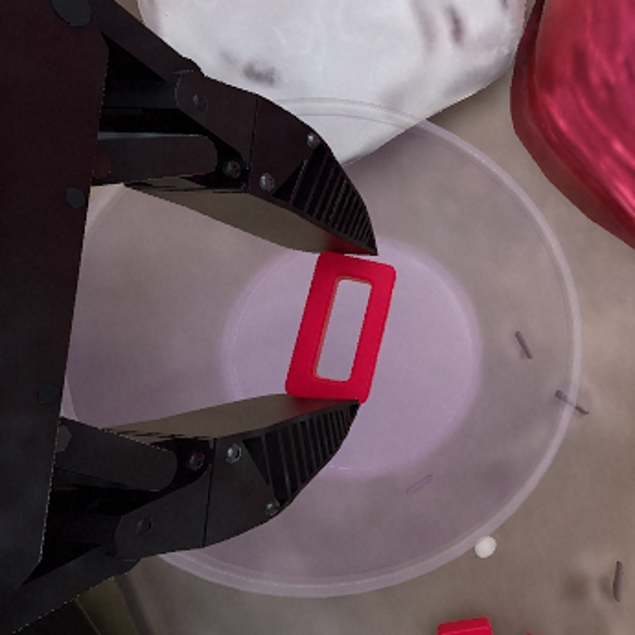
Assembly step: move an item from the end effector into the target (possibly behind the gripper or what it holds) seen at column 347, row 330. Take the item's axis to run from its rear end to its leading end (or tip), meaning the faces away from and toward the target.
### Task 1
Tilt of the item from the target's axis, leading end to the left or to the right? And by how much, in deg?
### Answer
3° left

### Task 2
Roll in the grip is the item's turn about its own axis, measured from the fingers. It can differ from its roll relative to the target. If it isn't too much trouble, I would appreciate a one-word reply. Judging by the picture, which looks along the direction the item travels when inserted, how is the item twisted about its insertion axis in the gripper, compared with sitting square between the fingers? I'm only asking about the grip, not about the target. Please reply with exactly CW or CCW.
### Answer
CW

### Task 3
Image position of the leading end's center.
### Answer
(345, 329)

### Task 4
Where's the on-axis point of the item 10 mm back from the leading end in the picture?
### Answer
(342, 328)

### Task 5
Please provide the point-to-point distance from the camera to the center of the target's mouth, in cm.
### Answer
20.1 cm

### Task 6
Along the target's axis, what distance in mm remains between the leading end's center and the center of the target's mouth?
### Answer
Hard to tell from nearly end-on: about 0 to 19 mm. A look from the side would help.

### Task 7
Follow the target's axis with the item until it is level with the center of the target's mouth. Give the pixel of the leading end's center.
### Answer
(346, 330)
